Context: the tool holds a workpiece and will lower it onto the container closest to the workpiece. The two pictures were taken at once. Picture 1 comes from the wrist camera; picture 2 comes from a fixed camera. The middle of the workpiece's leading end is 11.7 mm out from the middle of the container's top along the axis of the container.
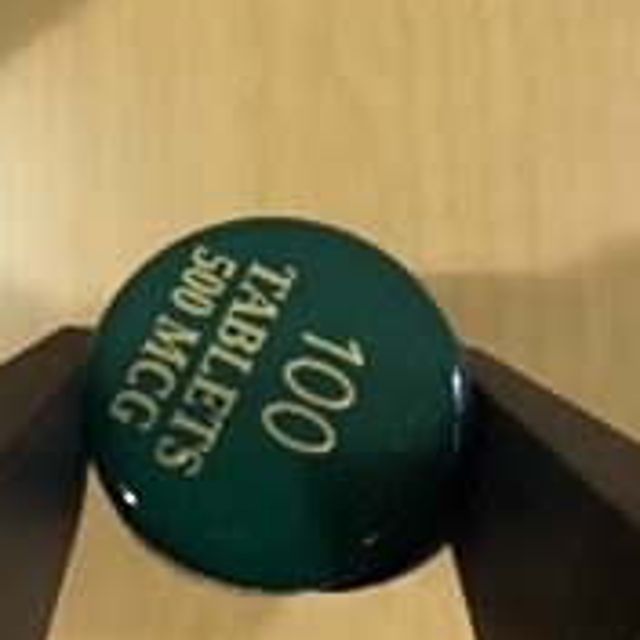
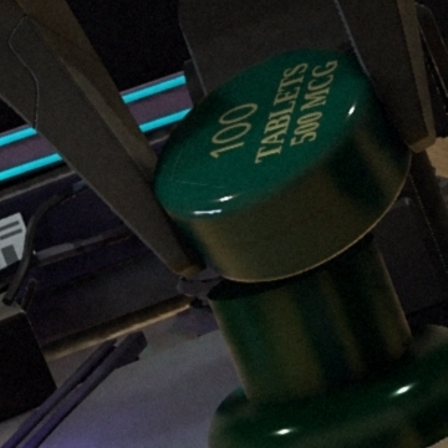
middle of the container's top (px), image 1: [328, 482]
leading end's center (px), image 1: [265, 430]
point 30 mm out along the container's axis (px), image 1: [318, 555]
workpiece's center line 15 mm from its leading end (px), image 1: [278, 396]
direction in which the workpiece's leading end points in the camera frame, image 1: [-0.02, 0.41, 0.91]
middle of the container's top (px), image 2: [289, 265]
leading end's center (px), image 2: [304, 199]
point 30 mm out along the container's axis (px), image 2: [228, 108]
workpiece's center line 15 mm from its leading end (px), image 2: [261, 135]
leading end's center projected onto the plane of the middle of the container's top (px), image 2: [328, 262]
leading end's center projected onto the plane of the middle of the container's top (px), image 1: [274, 412]
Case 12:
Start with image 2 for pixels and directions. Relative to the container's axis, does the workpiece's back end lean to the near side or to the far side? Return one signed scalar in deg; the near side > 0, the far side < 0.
+24
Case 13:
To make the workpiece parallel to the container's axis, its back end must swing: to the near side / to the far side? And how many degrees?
far side, 24°
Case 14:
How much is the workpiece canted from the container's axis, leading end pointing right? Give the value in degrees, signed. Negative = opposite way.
+11
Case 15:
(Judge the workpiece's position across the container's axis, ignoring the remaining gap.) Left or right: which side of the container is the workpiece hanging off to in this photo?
right
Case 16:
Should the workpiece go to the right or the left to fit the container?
It should go to the left.
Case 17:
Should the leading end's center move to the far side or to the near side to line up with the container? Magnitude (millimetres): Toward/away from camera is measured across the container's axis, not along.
far side, 10 mm
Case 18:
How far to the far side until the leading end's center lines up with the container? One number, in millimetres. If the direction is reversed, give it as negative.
+10
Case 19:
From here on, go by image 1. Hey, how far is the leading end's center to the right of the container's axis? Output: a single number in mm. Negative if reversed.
-7
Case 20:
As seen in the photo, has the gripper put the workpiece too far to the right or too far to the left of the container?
It has put it too far to the left.
